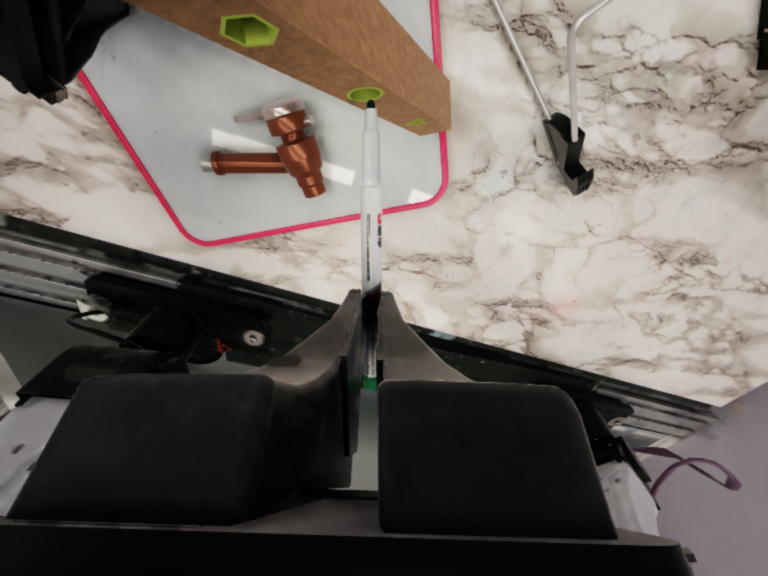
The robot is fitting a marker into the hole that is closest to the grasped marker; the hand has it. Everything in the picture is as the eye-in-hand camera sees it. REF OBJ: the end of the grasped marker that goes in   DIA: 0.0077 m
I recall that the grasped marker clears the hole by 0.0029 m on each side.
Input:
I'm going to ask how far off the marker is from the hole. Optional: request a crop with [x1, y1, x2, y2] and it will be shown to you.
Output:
[290, 40, 430, 180]
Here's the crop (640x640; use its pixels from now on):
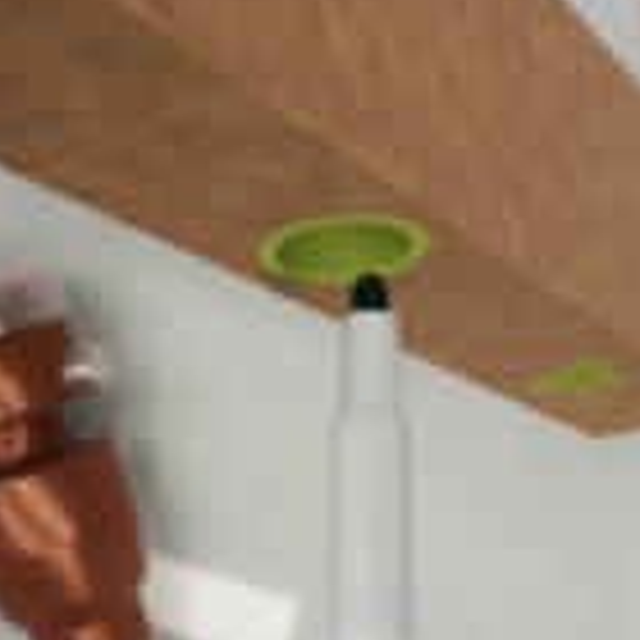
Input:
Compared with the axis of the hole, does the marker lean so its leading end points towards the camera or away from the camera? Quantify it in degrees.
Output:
1° away
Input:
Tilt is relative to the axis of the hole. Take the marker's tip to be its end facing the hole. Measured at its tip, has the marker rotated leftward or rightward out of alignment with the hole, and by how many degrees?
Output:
Rightward, 5°
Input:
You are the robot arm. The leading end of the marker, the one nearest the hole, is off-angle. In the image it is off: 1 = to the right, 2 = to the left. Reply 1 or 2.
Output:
1
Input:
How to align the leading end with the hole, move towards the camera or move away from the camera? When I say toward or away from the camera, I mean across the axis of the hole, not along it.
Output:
Away
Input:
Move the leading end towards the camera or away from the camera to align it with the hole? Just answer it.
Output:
Away
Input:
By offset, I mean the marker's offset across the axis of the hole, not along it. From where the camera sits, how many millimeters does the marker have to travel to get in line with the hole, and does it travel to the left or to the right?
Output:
2.2 mm, to the left
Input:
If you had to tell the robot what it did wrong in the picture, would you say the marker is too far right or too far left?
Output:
I'd say it's too far right.
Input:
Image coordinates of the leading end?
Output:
x=369, y=273
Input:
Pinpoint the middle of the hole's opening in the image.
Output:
x=344, y=250
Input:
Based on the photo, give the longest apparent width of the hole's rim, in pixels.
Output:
141
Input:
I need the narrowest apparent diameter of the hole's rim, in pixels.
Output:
54
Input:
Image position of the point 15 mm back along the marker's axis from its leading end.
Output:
x=370, y=452
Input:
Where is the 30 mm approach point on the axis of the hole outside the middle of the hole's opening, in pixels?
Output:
x=374, y=583
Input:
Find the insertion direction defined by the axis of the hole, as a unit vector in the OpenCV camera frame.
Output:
[-0.09, -0.96, -0.25]
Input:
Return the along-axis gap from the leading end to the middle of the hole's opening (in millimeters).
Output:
4.6
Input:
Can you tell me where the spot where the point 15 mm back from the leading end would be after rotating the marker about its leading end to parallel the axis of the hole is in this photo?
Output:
x=385, y=452
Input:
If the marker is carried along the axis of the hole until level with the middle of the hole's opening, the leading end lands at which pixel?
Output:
x=365, y=217
